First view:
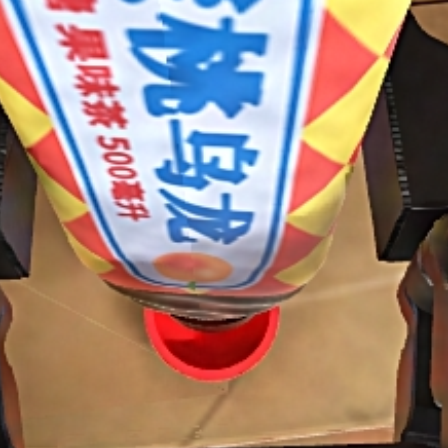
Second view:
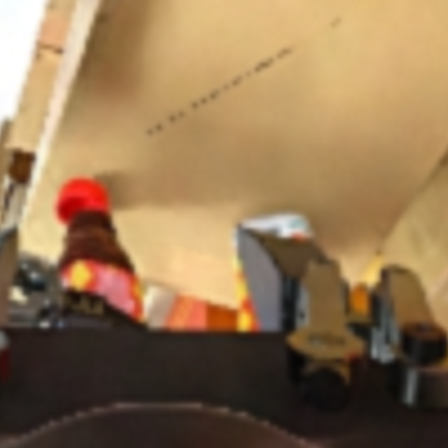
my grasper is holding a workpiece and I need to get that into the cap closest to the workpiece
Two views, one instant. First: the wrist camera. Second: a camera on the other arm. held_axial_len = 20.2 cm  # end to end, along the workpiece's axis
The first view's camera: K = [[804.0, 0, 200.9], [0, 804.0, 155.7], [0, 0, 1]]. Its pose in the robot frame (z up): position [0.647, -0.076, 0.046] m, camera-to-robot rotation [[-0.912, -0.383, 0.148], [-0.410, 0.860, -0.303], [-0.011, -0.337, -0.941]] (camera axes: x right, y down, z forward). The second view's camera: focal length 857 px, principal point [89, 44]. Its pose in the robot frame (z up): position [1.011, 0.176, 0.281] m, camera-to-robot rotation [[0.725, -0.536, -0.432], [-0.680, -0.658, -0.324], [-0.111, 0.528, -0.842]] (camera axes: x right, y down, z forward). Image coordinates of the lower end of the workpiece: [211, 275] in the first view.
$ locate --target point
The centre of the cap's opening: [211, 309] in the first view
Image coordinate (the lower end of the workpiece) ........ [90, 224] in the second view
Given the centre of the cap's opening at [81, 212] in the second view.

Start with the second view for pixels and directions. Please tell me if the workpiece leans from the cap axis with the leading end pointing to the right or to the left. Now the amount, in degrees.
9 degrees left

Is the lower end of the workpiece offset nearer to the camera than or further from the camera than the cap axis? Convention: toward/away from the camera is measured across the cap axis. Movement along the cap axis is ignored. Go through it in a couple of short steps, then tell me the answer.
Leading end at [90, 224], cap at [81, 212]
Gap along the axis ≈ 8.5 mm
Pushed straight in, it lands at [91, 216]
Its miss has a component of 2.3 px further from the camera
Scale that way ≈ 0.98 px/mm
Offset = 2.3 / 0.98 = 2.3 mm
Answer: further

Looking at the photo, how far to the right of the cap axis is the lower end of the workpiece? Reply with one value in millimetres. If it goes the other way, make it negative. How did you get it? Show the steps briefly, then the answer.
Leading end at [90, 224], cap at [81, 212]
Gap along the axis ≈ 8.5 mm
Pushed straight in, it lands at [91, 216]
Its miss has a component of 11.1 px to the right
Scale that way ≈ 1.33 px/mm
Offset = 11.1 / 1.33 = 8.3 mm
Answer: 8.3

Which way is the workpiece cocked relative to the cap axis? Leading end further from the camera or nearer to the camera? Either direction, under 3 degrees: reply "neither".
neither
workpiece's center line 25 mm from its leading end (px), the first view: [209, 242]
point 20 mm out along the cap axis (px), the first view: [212, 298]
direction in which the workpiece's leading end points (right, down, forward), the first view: [0.03, 0.47, 0.88]
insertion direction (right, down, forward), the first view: [0.01, 0.34, 0.94]
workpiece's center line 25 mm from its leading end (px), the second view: [91, 250]
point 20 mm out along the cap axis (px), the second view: [77, 231]
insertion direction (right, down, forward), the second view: [0.11, -0.53, 0.84]
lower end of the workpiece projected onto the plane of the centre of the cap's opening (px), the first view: [211, 280]

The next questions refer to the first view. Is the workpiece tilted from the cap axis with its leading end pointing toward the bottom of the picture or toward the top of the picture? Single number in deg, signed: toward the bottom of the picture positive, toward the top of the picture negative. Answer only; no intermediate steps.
9

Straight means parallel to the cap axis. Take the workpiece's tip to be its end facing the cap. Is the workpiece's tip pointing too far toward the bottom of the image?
Yes

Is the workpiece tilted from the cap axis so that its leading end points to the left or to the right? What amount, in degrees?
1 degree right

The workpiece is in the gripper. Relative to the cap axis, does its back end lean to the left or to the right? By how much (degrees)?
1 degree left
